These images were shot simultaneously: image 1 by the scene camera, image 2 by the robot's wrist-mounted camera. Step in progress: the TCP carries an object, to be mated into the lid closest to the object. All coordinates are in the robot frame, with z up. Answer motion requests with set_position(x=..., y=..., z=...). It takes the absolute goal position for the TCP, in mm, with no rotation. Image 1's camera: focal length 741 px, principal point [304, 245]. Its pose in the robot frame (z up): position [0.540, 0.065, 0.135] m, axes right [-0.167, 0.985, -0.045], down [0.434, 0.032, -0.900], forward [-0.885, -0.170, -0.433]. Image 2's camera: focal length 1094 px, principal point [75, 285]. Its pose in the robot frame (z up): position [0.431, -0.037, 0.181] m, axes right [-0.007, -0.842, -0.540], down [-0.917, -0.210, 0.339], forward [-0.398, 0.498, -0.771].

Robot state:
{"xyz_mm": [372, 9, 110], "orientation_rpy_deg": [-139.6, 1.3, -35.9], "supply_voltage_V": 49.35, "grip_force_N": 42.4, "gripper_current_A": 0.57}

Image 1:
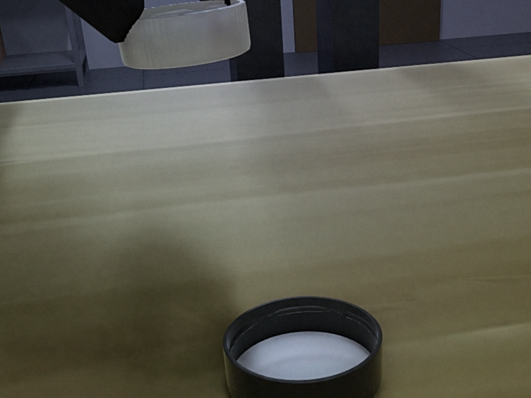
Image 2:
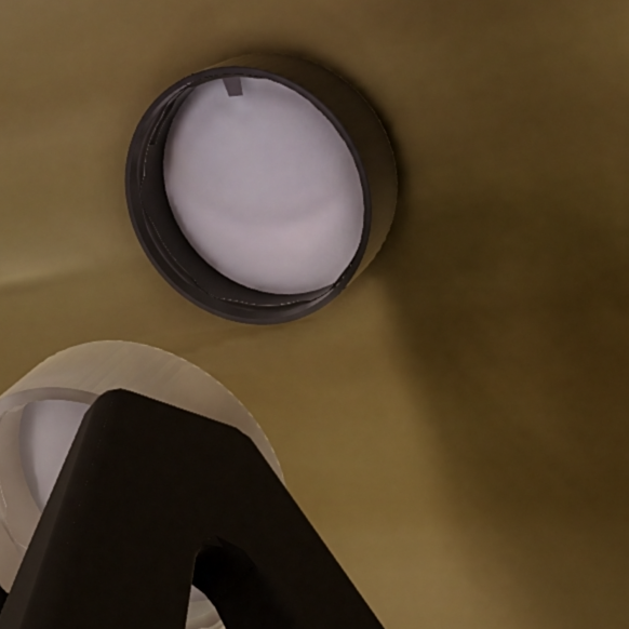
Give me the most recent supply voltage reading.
49.35 V
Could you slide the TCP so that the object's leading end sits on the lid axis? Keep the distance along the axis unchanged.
set_position(x=374, y=33, z=110)
